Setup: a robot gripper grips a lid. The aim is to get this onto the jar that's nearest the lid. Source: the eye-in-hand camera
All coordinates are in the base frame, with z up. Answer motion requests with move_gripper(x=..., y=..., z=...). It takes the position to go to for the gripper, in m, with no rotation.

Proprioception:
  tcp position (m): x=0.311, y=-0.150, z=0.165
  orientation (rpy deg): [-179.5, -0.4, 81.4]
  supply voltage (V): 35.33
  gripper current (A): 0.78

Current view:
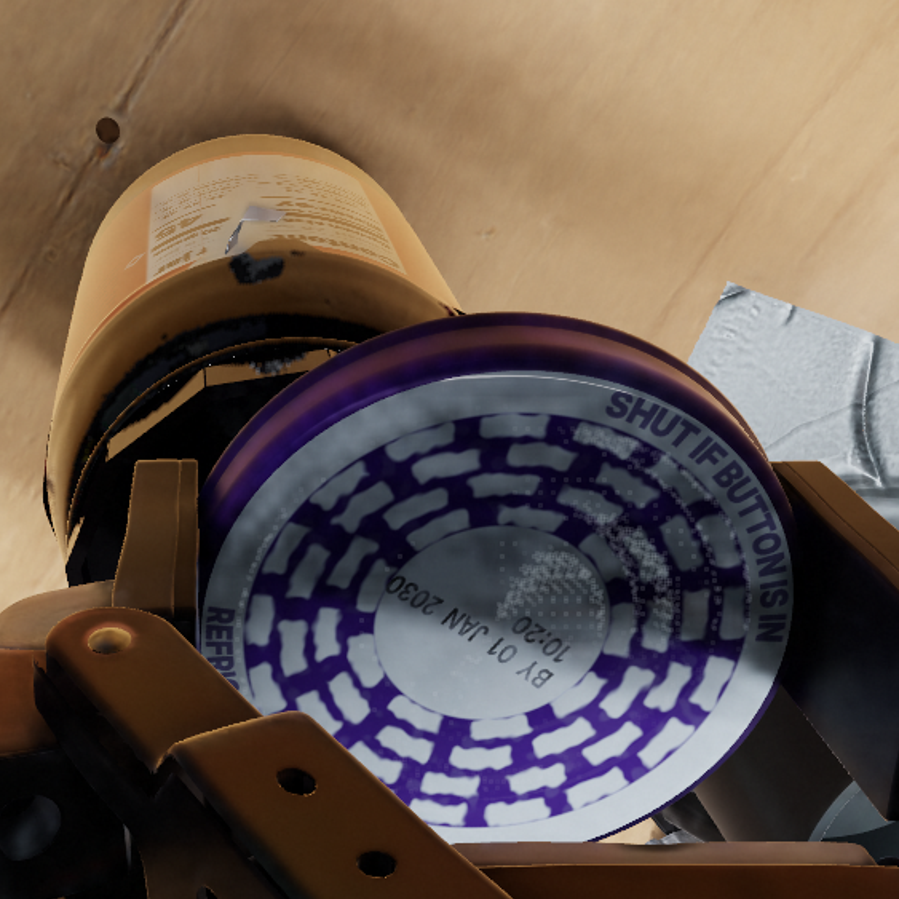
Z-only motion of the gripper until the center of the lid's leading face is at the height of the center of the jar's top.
move_gripper(x=0.311, y=-0.150, z=0.142)
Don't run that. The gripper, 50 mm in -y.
move_gripper(x=0.311, y=-0.200, z=0.165)
